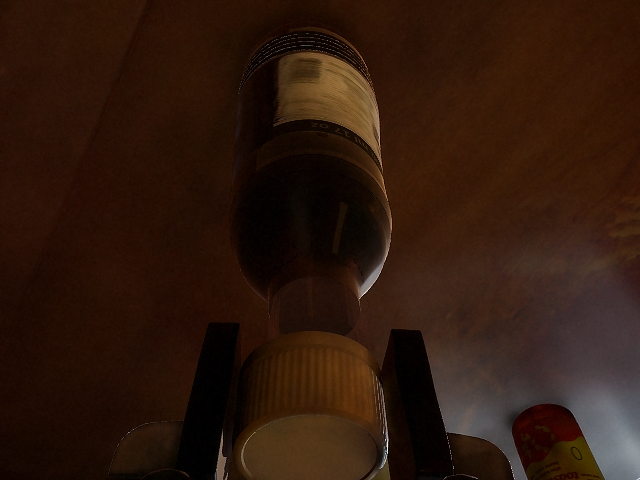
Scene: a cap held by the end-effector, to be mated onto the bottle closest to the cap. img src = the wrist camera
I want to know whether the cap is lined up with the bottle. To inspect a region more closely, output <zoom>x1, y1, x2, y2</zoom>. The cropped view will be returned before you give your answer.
<zoom>150, 200, 430, 480</zoom>
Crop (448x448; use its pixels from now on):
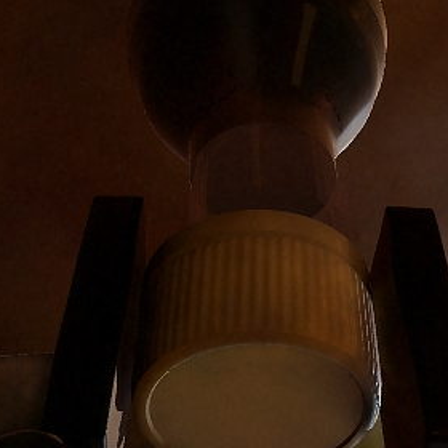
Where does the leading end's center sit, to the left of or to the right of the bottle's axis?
Left
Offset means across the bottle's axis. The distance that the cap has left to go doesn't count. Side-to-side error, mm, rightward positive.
-3 mm
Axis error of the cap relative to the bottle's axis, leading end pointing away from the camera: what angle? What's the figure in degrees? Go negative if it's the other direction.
-1
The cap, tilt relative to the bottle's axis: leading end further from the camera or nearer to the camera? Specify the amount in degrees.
1° nearer
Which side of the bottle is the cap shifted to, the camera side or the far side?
The camera side, 3 mm.
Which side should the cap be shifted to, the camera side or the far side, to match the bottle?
The far side, 3 mm.
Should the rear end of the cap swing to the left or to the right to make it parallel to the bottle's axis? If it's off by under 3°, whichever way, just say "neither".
neither
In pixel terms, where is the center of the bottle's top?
(272, 251)
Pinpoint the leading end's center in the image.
(256, 291)
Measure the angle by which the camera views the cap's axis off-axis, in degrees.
50
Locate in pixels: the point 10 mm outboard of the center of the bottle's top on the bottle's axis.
(275, 301)
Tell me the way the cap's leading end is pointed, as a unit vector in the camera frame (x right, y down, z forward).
[-0.02, -0.58, 0.81]
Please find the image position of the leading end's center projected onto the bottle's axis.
(275, 304)
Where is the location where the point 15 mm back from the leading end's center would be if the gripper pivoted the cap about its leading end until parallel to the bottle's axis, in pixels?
(259, 380)
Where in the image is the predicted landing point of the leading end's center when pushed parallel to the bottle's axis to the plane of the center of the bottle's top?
(254, 237)
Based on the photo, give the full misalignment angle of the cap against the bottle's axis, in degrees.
2
